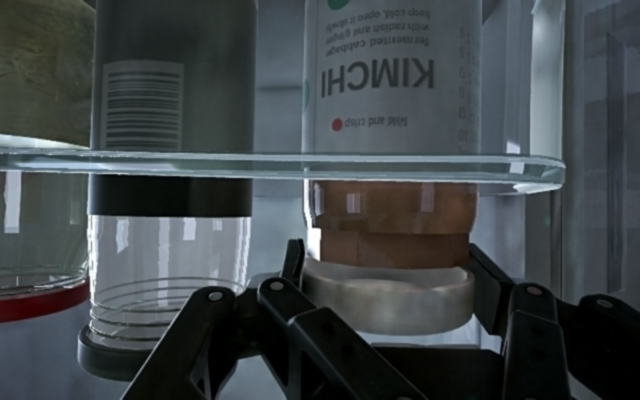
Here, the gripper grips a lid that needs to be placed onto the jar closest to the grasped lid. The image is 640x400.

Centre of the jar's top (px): (384, 256)
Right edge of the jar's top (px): (466, 260)
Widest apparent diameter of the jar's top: 159 px
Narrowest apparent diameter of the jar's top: 20 px
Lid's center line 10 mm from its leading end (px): (381, 288)
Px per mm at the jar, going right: 2.3
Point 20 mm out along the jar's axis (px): (383, 302)
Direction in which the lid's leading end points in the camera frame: [0.03, -1.00, -0.03]
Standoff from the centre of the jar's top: 4 mm
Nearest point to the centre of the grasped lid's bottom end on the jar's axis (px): (384, 266)
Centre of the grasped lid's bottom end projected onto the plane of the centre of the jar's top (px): (382, 256)
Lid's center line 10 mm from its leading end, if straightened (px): (381, 289)
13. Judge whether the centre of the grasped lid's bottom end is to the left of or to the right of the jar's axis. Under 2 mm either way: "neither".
neither
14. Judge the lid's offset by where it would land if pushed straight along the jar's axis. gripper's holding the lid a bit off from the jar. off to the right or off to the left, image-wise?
to the left
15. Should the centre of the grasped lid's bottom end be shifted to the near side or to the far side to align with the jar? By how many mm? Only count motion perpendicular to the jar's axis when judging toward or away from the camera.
Hard to tell from this view: somewhere between 10 mm to the near side and 5 mm to the far side. A closer look or another angle would help.
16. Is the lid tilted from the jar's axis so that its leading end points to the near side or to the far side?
Near side
